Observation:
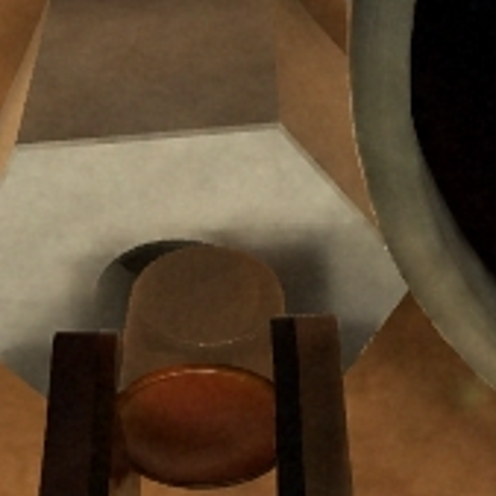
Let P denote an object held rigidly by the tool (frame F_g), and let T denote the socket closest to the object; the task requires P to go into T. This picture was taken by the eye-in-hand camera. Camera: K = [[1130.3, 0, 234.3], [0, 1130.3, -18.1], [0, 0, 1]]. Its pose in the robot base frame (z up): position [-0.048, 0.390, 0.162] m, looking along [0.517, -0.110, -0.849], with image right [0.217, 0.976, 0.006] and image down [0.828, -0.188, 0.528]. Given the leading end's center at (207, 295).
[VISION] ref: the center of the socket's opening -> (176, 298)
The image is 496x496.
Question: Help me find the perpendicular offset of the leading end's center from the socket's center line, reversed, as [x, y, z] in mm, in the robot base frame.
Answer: [1.4, -4.1, 0.0]
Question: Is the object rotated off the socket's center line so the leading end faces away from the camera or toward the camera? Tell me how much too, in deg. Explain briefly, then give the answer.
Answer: If it were straight, the object would be seen about 47° from end-on
It's seen about 48° from end-on
Its rear end leans 48 - 47 = 1° away from the camera, so its leading end points toward the camera
Answer: 1 deg toward
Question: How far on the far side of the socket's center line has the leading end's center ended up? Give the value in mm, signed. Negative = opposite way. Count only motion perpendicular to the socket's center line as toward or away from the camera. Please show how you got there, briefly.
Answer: Leading end at (207, 295), socket at (176, 298)
Gap along the axis ≈ 1.6 mm
Pushed straight in, it lands at (207, 285)
Its miss has a component of 14.4 px toward the camera
Scale that way ≈ 5.83 px/mm
Offset = 14.4 / 5.83 = 2.5 mm
Answer: -2.5
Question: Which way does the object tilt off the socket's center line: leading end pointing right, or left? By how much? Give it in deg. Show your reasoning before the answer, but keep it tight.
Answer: Leading end at (207, 295)
10 mm back along its center line: (204, 365)
If it were straight, that would be at (205, 364)
The difference has a component of 0.9 px left
At about 8.97 px/mm, that's 0.9 / 8.97 = 0.1 mm
Its rear end leans asin(0.1 / 10) = 1° that way, so its leading end points right
Answer: 1 deg right
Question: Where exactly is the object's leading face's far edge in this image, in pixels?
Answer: (204, 347)
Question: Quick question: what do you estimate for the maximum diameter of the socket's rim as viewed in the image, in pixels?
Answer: 164
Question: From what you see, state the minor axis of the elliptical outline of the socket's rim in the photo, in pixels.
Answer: 114
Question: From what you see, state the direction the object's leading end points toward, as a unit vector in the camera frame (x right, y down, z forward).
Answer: [0.00, -0.54, 0.84]
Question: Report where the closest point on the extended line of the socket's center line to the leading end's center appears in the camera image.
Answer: (176, 309)
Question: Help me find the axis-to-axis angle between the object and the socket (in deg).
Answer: 1
